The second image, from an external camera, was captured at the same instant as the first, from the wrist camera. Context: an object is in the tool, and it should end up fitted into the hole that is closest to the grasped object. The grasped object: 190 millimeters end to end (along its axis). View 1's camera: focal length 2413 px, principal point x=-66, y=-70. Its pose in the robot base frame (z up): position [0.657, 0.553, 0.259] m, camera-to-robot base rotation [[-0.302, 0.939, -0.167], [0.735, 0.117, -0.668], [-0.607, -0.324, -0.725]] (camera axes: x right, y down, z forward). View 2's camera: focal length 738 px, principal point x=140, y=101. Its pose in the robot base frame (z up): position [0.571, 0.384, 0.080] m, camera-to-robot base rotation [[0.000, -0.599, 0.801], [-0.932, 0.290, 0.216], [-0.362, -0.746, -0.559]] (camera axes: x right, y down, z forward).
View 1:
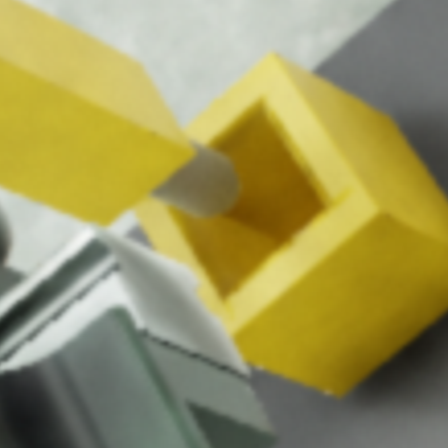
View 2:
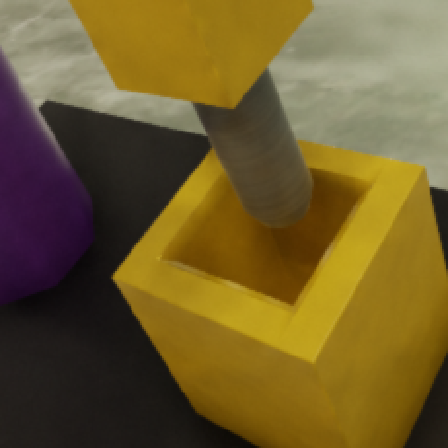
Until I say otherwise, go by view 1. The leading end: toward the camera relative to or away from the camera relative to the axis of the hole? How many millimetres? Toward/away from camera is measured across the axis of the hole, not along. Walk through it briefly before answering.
View 1: leading end at x=220, y=190, hole at x=243, y=197
View 2: leading end at x=283, y=208, hole at x=263, y=221
Let g be the gap along the axis, d the offset away from view 1's camera, and s the offset downward in view 1
s ≈ 0.4 mm
In view 1 it looks 2.8 mm out along the axis: 0.56 g + 0.83 d = 2.8
In view 2 it looks 0.5 mm out along the axis: 0.69 g - 0.23 d + 0.68 s = 0.5
Solving: g = 1.2 mm, d = 2.6 mm
Answer: Away, 2.6 mm
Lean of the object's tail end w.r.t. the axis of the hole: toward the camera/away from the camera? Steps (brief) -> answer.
If it were straight, the object would be seen about 35° from end-on
It's seen about 32° from end-on
Its tail end leans 35 - 32 = 3° toward the camera, so its leading end points away from the camera
Answer: Toward
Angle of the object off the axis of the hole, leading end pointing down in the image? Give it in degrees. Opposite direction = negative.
0
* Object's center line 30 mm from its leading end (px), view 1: x=84, y=127
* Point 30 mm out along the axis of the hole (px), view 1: x=101, y=131
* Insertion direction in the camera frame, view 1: [0.61, 0.32, 0.73]
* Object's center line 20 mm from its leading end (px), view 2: x=221, y=67
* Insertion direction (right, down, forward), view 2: [0.36, 0.75, 0.56]
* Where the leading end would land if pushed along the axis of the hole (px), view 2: x=286, y=216
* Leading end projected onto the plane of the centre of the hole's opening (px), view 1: x=225, y=192
